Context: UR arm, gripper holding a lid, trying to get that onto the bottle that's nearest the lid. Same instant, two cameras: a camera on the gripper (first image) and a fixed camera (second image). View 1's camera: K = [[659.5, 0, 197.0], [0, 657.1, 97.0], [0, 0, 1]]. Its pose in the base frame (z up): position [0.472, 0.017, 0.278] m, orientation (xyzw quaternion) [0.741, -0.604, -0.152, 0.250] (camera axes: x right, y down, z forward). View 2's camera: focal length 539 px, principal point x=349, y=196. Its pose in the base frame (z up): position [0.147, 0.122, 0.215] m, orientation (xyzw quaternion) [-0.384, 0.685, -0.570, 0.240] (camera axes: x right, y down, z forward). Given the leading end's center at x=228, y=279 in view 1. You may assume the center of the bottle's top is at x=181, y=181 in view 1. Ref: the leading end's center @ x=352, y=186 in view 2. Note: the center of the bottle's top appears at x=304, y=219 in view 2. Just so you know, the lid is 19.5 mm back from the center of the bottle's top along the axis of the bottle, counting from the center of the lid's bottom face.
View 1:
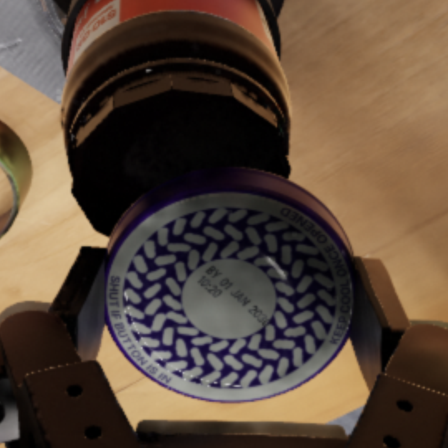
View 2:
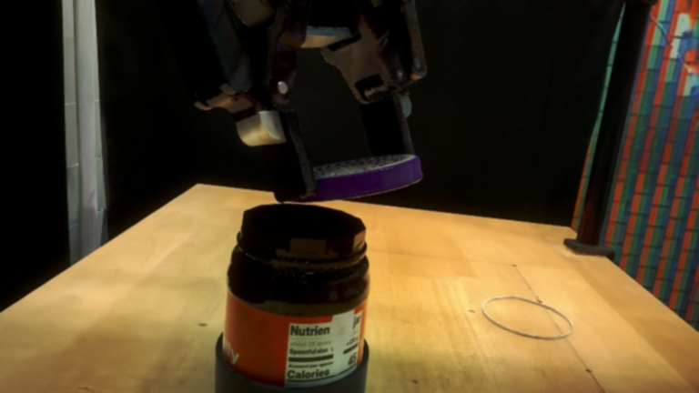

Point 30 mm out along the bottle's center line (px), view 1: x=189, y=264
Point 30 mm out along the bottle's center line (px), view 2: x=310, y=158
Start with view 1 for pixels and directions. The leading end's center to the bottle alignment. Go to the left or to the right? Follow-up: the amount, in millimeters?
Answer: Left, 9.3 mm
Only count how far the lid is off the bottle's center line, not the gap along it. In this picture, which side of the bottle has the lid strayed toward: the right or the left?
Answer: It has strayed toward the right.
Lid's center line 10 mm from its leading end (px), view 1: x=228, y=303
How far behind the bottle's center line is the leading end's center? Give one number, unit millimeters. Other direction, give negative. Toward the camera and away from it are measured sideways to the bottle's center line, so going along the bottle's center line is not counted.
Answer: 19.4
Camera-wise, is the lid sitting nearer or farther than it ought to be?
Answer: farther
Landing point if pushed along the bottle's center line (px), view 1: x=220, y=227
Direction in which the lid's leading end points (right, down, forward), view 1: [0.04, -0.33, 0.94]
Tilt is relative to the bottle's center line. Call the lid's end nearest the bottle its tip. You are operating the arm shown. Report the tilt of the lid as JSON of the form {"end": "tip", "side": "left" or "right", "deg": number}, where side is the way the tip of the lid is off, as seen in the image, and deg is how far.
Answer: {"end": "tip", "side": "right", "deg": 5}
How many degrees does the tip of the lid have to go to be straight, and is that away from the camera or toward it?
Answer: 15°, toward the camera
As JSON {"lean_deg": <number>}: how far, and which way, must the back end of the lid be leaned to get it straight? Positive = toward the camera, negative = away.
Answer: {"lean_deg": -15}
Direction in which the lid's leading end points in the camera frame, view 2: [0.16, 0.98, 0.15]
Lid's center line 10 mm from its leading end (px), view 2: x=349, y=165
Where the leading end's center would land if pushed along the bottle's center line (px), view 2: x=347, y=226
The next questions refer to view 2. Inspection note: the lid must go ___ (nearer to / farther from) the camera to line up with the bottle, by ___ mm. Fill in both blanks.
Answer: Farther from, 3.9 mm
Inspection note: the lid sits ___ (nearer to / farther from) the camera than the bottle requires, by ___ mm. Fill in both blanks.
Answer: Nearer to, 3.9 mm
